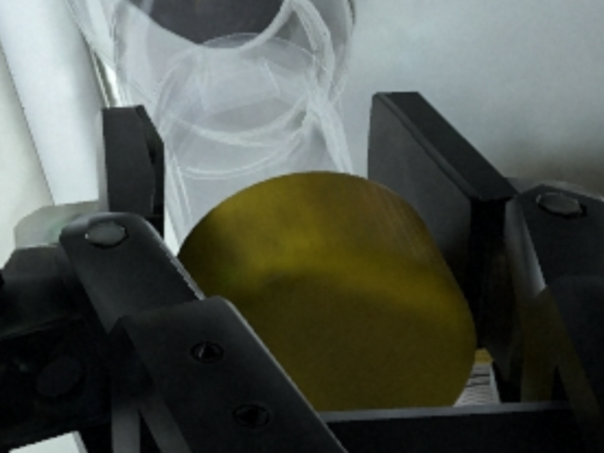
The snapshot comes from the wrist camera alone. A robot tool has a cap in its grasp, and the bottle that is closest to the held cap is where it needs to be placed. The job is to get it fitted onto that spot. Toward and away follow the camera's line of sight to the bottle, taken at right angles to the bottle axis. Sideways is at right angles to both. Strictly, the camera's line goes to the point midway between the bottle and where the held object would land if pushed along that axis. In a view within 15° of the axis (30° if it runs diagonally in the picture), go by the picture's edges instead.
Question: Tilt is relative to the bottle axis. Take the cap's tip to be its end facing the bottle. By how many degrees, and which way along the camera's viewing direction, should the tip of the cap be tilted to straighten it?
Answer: 7° away from the camera
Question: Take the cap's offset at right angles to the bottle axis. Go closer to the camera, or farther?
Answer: Closer.
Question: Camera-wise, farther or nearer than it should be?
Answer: Farther
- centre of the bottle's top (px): (261, 176)
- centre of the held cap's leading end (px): (300, 280)
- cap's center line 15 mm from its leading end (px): (330, 361)
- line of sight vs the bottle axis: 29°
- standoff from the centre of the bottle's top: 27 mm
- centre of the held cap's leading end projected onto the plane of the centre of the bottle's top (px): (265, 184)
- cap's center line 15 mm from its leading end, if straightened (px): (326, 350)
